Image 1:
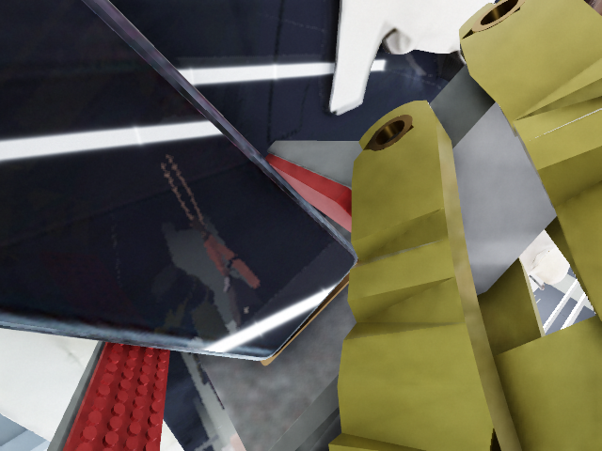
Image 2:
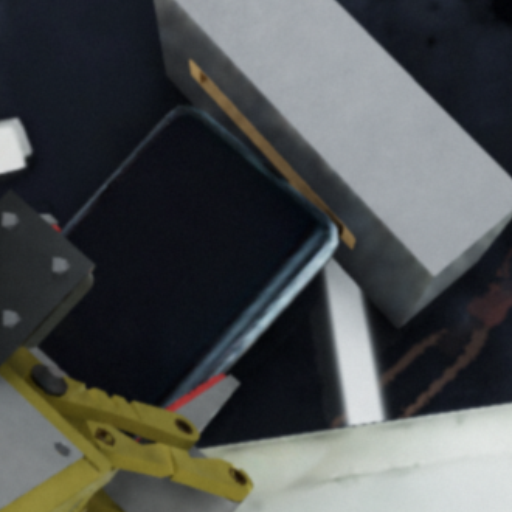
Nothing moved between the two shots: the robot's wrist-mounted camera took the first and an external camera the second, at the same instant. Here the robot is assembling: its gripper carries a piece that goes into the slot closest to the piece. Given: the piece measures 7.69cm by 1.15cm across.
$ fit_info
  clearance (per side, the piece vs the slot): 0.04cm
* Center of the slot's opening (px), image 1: (315, 299)
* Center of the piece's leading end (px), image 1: (310, 303)
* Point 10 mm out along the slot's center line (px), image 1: (310, 295)
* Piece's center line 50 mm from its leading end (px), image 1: (255, 278)
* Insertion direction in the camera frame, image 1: [0.33, 0.47, 0.82]
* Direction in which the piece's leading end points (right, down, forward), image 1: [0.48, 0.42, 0.77]
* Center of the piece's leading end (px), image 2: (265, 165)
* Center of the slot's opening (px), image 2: (269, 152)
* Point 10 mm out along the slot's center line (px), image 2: (248, 169)
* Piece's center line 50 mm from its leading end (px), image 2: (170, 270)
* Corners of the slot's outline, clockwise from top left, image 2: (199, 69), (344, 226), (341, 237), (200, 84)
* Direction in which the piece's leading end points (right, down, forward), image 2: [0.67, -0.74, 0.11]
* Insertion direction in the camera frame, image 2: [0.77, -0.62, 0.16]
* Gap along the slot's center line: 4.6 mm
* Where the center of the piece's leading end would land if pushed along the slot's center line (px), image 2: (275, 157)
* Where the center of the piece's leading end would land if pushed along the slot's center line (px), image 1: (312, 305)
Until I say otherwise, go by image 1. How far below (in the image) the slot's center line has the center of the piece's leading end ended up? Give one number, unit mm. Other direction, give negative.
2.9
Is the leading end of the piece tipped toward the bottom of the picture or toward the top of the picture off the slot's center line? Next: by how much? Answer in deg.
Up, 1°
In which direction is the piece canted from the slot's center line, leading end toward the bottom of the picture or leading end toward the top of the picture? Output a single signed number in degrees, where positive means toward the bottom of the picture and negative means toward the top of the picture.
-1
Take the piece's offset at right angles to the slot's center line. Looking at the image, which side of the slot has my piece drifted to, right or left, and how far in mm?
Left, 1.7 mm
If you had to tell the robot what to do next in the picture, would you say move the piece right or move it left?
I'd say move it right.
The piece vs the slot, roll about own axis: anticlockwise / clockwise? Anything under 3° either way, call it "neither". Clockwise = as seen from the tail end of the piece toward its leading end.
neither
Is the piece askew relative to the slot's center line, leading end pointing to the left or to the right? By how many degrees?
Right, 9°
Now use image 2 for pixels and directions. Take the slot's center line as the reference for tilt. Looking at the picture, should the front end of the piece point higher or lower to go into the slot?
lower
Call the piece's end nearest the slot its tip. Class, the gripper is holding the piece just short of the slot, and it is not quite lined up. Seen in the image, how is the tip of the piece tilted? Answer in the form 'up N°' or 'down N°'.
up 9°
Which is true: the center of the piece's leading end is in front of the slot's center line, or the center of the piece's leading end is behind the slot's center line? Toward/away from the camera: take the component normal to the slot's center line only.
In front
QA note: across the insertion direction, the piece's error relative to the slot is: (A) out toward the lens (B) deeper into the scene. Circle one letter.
A
